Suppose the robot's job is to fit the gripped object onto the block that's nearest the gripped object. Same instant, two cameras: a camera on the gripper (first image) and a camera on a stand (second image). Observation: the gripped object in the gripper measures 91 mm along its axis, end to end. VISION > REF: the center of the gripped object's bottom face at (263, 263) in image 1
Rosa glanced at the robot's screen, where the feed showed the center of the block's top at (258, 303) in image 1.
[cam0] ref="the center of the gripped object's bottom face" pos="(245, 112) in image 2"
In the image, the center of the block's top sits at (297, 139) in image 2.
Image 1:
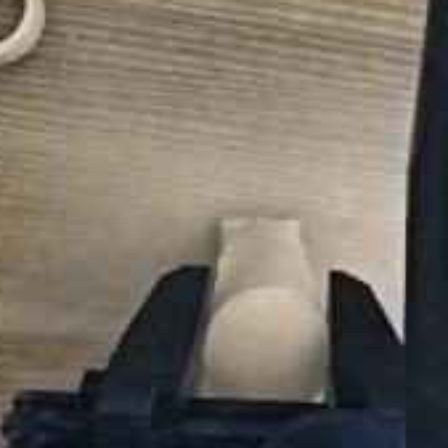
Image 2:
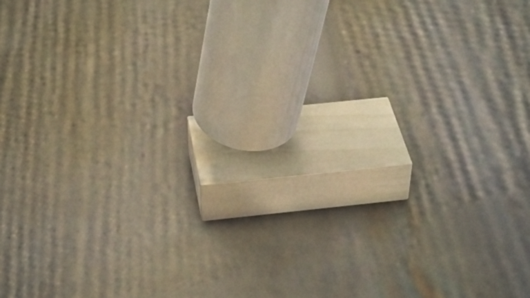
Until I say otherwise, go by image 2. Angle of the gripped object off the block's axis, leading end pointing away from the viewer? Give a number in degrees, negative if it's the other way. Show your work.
If it were straight, the gripped object would be seen about 49° from end-on
It's seen about 47° from end-on
Its back end leans 49 - 47 = 2° toward the viewer, so its leading end points away from the viewer
=> 2
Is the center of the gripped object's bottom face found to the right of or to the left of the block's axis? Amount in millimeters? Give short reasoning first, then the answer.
Leading end at (245, 112), block at (297, 139)
Gap along the axis ≈ 11.4 mm
Pushed straight on, it lands at (245, 143)
Its miss has a component of 52.2 px to the left
Scale that way ≈ 3.51 px/mm
Offset = 52.2 / 3.51 = 14.9 mm
=> 14.9 mm left
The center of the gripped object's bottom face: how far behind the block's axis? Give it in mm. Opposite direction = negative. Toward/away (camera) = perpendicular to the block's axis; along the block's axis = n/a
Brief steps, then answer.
Leading end at (245, 112), block at (297, 139)
Gap along the axis ≈ 11.4 mm
Pushed straight on, it lands at (245, 143)
Its miss has a component of 5.4 px toward the viewer
Scale that way ≈ 2.34 px/mm
Offset = 5.4 / 2.34 = 2.3 mm
=> -2.3
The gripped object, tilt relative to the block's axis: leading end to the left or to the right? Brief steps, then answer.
Leading end at (245, 112)
30 mm back along its center line: (263, 30)
If it were straight, that would be at (245, 26)
The difference has a component of 17.4 px to the right
At about 3.82 px/mm, that's 17.4 / 3.82 = 4.6 mm
Its back end leans asin(4.6 / 30) = 9° that way, so its leading end points to the left
=> Left
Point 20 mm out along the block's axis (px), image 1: (262, 312)
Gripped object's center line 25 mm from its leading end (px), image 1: (263, 281)
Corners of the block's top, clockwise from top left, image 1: (221, 216), (301, 219), (296, 394), (211, 392)
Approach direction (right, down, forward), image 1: [-0.10, 0.20, 0.97]
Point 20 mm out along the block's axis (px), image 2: (300, 84)
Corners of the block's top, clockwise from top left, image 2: (186, 115), (388, 95), (413, 163), (199, 185)
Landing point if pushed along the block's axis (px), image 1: (260, 260)
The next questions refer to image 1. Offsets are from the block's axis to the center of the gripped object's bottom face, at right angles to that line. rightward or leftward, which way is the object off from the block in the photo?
rightward
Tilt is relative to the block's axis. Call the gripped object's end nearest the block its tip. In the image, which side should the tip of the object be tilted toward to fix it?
Left
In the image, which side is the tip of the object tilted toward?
Right
